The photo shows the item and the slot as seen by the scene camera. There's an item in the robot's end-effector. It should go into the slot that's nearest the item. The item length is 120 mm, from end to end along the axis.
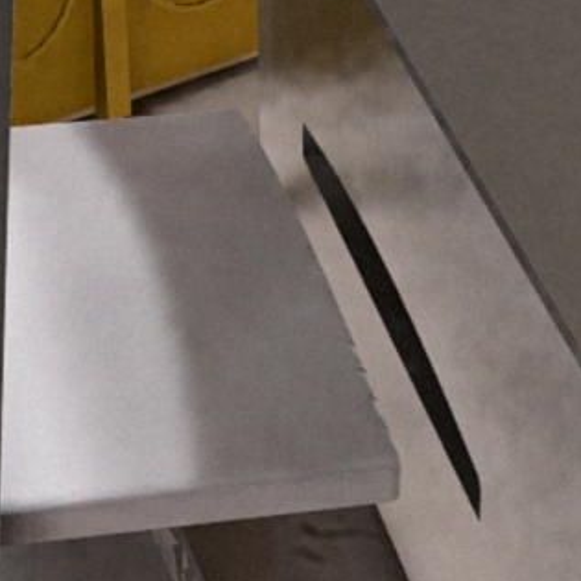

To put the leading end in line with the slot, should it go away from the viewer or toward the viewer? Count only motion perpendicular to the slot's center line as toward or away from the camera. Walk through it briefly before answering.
Leading end at [314, 271], slot at [381, 289]
Gap along the axis ≈ 7.6 mm
Pushed straight in, it lands at [385, 263]
Its miss has a component of 6.2 px toward the viewer
Scale that way ≈ 1.92 px/mm
Offset = 6.2 / 1.92 = 3.2 mm
=> away
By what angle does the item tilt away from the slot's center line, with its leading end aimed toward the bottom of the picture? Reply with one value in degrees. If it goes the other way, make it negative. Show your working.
Leading end at [314, 271]
30 mm back along its center line: [26, 299]
If it were straight, that would be at [27, 304]
The difference has a component of 4.8 px toward the top of the picture
At about 9.8 px/mm, that's 4.8 / 9.8 = 0.5 mm
Its back end leans asin(0.5 / 30) = 1° that way, so its leading end points toward the bottom of the picture
=> 1
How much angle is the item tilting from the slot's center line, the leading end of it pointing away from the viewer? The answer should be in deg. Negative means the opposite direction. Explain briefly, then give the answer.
If it were straight, the item would be seen about 80° from end-on
It's seen about 79° from end-on
Its back end leans 80 - 79 = 1° toward the viewer, so its leading end points away from the viewer
=> 1
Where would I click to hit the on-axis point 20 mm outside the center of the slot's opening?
[195, 310]
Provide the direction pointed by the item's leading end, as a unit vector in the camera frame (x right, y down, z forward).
[0.97, -0.10, 0.22]
